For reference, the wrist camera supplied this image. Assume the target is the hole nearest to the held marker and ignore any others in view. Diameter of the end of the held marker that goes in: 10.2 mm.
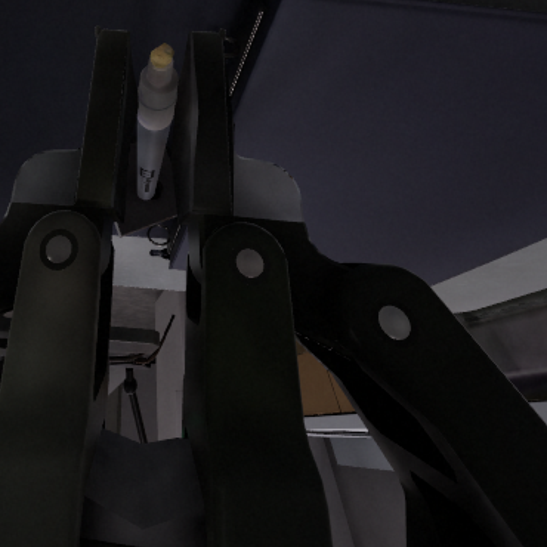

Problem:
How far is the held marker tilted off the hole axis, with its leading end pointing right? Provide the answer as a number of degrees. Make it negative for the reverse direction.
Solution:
5

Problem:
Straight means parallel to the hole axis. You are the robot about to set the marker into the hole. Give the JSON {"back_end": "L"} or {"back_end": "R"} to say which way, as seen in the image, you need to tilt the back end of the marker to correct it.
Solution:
{"back_end": "R"}

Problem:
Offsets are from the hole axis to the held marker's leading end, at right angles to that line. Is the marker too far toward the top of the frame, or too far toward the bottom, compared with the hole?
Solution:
Too far toward the bottom

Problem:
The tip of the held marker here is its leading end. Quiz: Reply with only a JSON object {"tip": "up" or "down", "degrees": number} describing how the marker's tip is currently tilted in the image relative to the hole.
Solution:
{"tip": "down", "degrees": 2}

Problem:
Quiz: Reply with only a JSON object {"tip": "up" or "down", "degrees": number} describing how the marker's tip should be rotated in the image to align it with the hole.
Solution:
{"tip": "up", "degrees": 2}

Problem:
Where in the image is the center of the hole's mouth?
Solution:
[153, 188]

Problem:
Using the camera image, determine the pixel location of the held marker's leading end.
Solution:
[145, 191]

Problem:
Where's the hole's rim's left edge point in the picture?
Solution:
[142, 188]

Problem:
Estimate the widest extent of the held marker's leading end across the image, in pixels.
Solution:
18

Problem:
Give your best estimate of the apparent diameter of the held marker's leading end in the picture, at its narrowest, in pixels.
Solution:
17

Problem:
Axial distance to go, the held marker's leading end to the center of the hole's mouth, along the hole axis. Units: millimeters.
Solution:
Can't tell exactly from nearly end-on: roughly 0 to 10 mm. A look from the side would settle it.
